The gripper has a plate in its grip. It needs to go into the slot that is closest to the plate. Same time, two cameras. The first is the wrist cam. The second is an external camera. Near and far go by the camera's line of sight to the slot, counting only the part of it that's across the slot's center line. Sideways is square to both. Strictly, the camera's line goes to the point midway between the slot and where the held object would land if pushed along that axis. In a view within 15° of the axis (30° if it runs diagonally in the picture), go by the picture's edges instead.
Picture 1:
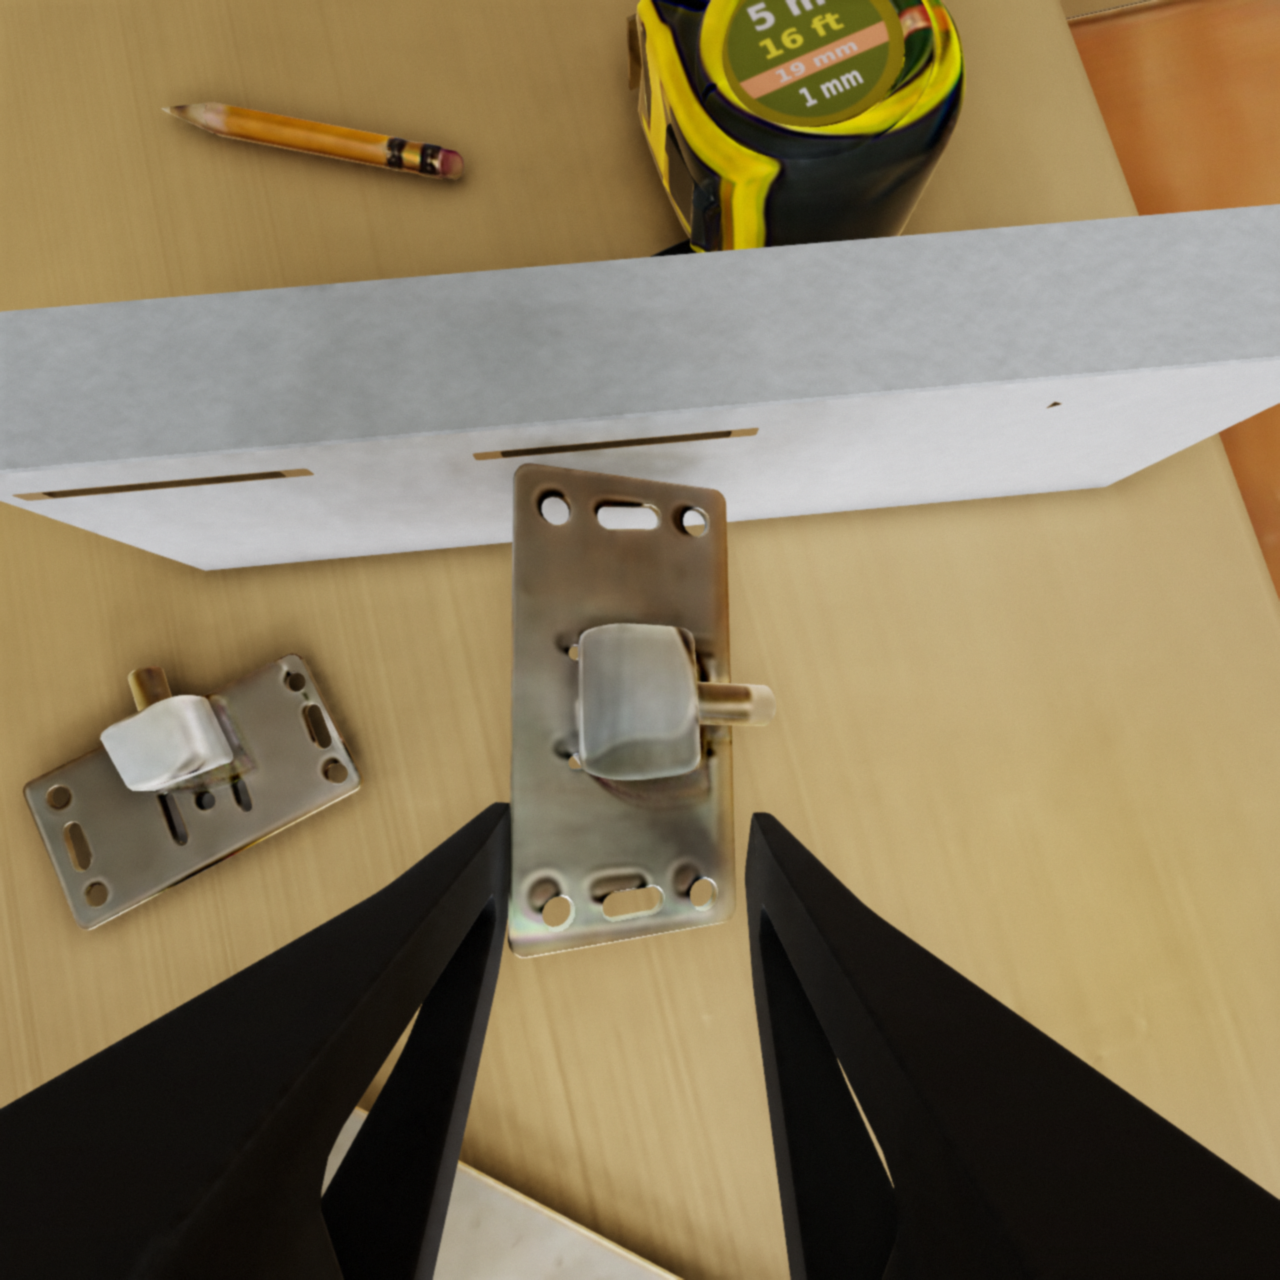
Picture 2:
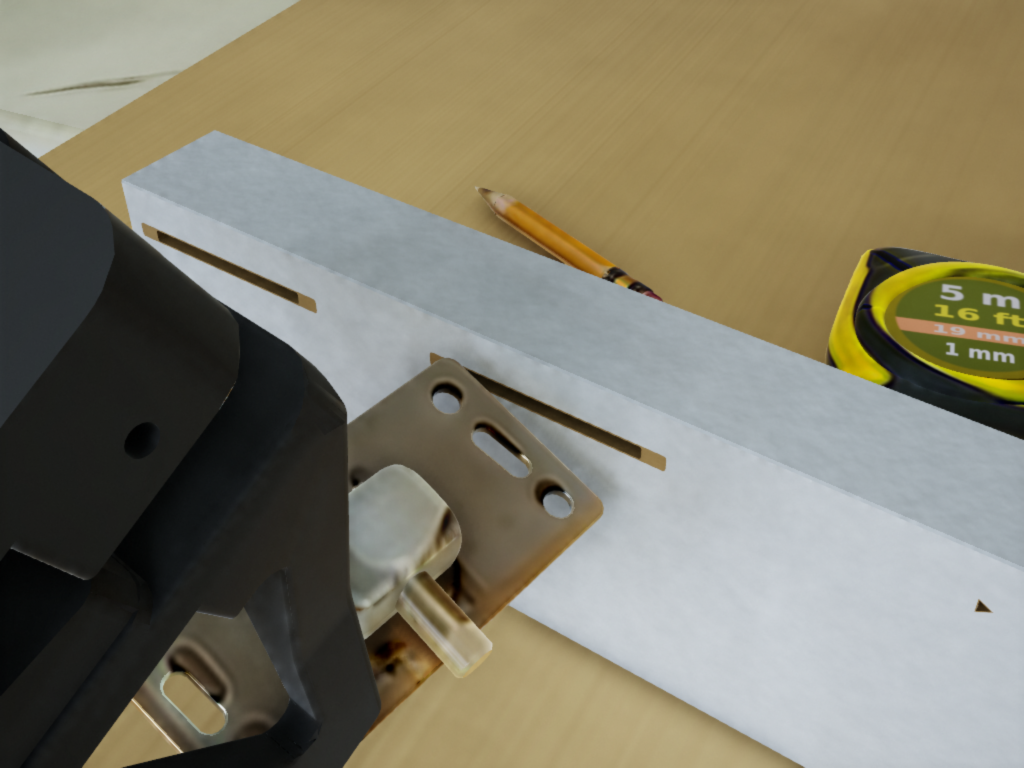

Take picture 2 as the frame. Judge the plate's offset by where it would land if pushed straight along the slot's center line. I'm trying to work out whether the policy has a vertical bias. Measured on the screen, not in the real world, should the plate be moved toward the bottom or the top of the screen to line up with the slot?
Top
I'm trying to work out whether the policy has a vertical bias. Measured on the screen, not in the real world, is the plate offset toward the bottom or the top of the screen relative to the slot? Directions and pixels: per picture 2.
Bottom
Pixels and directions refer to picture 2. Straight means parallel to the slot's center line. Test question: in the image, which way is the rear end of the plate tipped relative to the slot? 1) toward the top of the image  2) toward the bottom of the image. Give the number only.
1
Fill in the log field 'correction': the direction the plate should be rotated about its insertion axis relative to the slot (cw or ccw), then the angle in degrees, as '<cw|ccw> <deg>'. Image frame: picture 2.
ccw 22
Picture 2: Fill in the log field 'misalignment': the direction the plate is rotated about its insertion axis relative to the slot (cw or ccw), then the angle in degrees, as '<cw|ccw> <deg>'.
cw 22
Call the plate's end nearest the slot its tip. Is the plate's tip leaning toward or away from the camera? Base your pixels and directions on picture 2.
It's leaning toward the camera.
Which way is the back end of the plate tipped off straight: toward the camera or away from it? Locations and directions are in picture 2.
The back end is tipped away from the camera.
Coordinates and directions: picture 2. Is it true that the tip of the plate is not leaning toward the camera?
No
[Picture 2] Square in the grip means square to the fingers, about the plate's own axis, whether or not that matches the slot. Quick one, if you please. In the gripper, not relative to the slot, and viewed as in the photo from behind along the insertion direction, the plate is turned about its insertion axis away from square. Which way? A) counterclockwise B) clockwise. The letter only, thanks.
B
